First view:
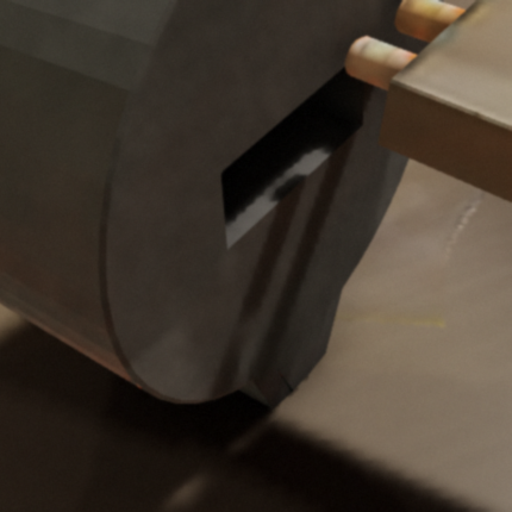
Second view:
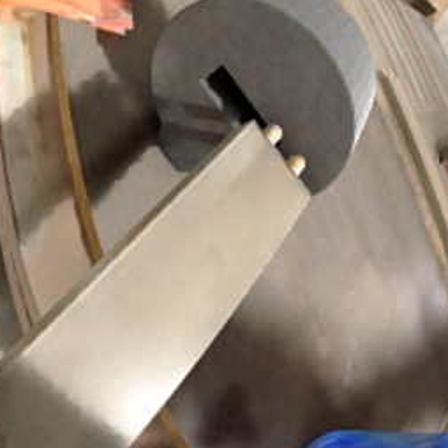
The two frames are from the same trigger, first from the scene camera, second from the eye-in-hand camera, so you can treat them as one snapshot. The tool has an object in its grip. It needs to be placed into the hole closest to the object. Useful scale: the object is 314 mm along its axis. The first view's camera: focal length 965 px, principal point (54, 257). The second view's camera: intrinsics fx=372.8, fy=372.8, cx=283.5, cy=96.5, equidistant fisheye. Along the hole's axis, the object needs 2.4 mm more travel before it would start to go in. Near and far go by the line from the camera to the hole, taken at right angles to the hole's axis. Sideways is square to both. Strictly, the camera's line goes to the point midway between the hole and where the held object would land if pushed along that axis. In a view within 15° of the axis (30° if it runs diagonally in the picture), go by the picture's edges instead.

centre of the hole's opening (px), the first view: (298, 146)
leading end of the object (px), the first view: (379, 32)
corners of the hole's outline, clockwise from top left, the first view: (220, 172), (365, 48), (362, 125), (227, 249)
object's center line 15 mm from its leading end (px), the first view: (445, 56)
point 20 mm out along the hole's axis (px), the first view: (385, 177)
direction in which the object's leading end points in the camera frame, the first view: [-0.72, -0.45, 0.52]
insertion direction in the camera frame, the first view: [-0.70, -0.37, 0.61]
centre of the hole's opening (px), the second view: (239, 112)
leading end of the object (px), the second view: (287, 145)
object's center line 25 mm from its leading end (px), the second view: (261, 176)
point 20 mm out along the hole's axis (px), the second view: (219, 131)
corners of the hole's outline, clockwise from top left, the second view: (199, 81), (222, 63), (282, 144), (255, 156)
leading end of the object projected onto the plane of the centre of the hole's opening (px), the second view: (289, 142)
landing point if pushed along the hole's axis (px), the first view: (368, 29)
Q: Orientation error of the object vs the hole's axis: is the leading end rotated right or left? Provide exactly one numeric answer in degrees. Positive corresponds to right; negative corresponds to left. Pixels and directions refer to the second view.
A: 1
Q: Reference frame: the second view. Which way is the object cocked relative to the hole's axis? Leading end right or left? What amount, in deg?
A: right, 1°
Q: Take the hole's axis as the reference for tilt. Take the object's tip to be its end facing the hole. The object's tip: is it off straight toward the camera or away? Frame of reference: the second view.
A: Toward, by 7°.
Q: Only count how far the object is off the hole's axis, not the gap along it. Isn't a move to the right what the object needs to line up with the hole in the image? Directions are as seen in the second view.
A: No
